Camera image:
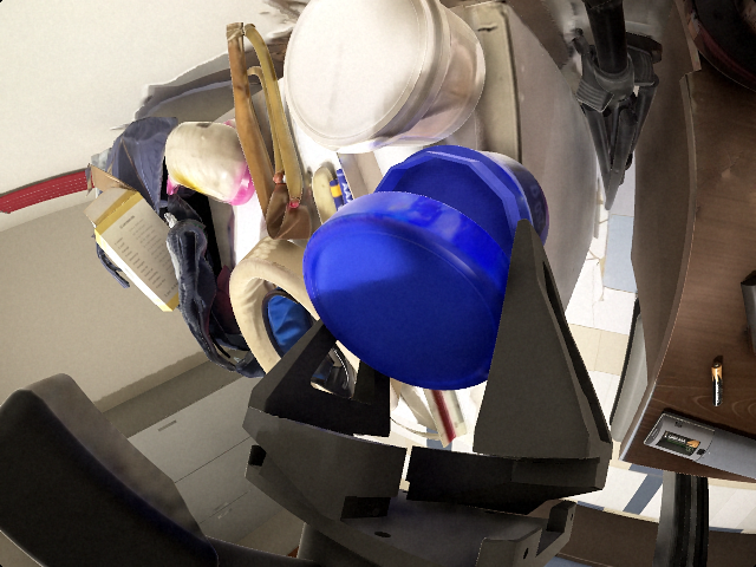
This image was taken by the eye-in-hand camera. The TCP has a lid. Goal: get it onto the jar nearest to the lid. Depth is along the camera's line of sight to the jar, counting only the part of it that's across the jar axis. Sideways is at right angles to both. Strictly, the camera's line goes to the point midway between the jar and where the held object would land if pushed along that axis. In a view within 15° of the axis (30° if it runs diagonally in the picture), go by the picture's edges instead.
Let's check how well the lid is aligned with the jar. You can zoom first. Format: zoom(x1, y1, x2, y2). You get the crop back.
zoom(290, 70, 690, 470)
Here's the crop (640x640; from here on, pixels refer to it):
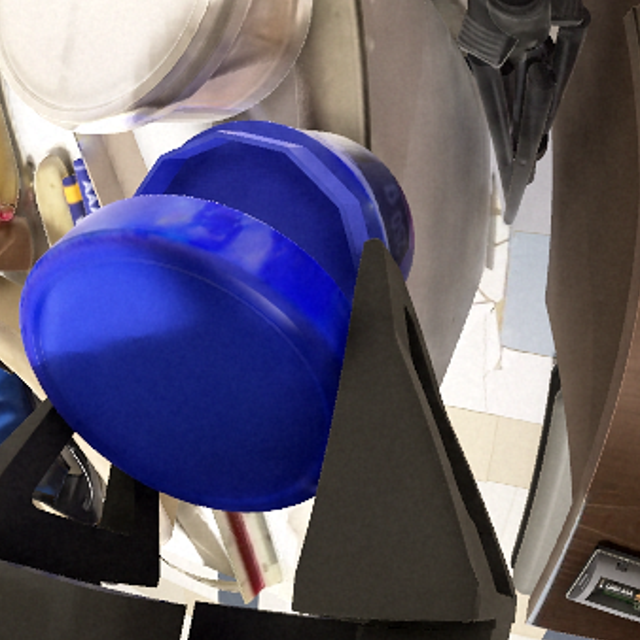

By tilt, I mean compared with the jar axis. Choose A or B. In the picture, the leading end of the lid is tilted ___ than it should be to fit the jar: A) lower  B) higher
B

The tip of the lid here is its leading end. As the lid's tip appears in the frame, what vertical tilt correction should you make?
Tip tilted down

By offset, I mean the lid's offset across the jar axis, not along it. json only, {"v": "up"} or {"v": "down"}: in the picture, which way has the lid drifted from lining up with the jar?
{"v": "down"}
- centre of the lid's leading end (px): (197, 355)
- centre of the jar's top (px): (226, 273)
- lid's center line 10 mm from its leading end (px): (177, 386)
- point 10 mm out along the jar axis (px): (205, 282)
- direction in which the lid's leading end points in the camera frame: [0.47, -0.61, 0.64]
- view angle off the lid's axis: 48°
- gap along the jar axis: 22 mm
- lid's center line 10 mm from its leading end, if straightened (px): (170, 372)
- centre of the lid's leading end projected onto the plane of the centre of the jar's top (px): (244, 326)
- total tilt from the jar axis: 20°
